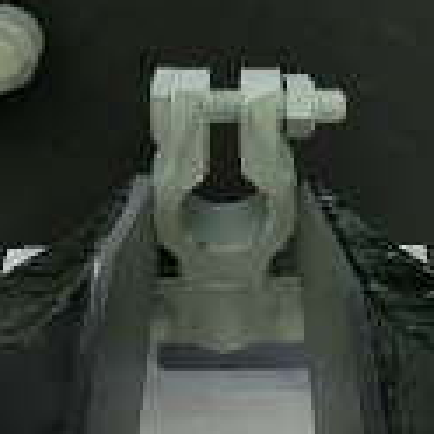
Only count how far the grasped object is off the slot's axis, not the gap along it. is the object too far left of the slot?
yes

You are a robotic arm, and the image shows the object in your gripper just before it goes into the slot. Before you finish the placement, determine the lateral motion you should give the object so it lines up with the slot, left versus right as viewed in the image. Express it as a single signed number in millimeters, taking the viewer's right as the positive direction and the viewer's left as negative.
+7.5 mm

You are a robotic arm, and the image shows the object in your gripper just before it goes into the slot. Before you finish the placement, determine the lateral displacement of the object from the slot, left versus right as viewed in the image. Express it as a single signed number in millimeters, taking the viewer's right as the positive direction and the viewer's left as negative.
-7.5 mm

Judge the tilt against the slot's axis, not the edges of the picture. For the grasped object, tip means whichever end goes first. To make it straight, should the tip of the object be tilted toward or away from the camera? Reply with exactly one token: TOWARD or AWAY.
AWAY

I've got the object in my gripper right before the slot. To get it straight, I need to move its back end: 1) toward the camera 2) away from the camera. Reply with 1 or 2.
1
